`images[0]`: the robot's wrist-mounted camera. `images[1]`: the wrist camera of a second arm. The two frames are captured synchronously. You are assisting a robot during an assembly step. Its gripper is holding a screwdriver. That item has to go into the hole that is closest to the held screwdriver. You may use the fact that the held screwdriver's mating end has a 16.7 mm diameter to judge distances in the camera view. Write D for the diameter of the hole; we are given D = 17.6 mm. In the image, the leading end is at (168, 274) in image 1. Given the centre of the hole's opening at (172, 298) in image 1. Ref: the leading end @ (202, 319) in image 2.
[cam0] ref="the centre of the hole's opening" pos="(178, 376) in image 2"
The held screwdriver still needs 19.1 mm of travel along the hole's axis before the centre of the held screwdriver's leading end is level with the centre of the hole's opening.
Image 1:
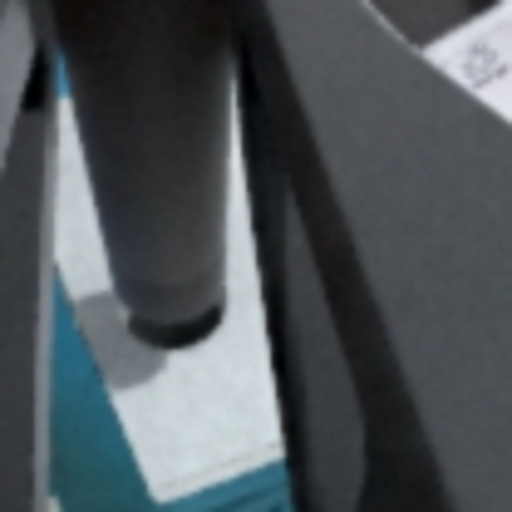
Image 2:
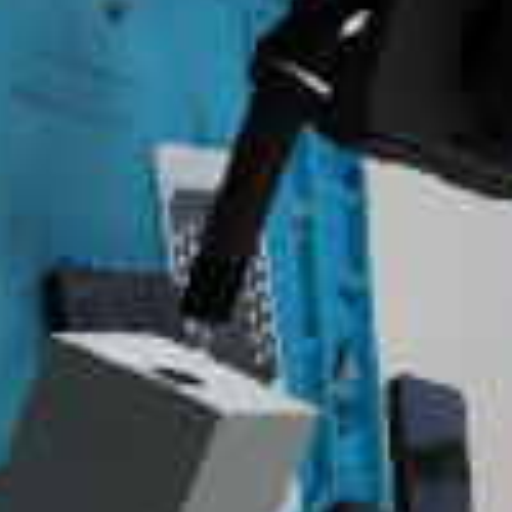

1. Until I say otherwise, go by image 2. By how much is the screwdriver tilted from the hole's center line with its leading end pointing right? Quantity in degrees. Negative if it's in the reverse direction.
4

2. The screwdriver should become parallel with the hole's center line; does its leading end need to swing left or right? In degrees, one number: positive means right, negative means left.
-4

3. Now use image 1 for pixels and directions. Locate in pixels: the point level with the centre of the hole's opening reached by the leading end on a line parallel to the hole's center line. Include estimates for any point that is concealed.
(172, 300)

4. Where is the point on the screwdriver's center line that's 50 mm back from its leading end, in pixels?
(154, 125)

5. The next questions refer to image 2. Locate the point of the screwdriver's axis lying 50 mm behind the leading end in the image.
(257, 164)

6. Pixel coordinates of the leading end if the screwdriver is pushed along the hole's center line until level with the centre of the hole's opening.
(179, 377)

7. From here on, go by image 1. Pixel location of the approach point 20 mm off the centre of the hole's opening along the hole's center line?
(168, 270)

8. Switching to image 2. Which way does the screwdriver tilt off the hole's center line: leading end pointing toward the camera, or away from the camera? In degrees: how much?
toward, 5°

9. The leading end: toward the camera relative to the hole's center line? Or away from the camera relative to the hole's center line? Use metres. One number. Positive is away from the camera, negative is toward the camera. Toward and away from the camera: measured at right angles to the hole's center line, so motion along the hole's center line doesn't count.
-0.0003

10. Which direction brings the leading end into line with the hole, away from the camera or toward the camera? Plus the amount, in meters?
away, 0.0003 m
